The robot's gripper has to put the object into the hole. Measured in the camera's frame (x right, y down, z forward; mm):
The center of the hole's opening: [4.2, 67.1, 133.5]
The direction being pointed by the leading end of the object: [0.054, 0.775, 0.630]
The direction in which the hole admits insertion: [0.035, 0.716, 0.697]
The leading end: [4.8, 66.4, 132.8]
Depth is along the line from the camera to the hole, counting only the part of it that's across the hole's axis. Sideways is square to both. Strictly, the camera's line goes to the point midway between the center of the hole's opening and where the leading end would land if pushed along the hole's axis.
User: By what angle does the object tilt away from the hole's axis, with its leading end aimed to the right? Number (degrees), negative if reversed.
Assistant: 1
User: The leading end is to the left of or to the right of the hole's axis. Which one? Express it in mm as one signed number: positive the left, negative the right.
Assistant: -0.6
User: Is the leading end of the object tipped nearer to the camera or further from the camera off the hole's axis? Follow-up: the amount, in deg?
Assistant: 5° nearer
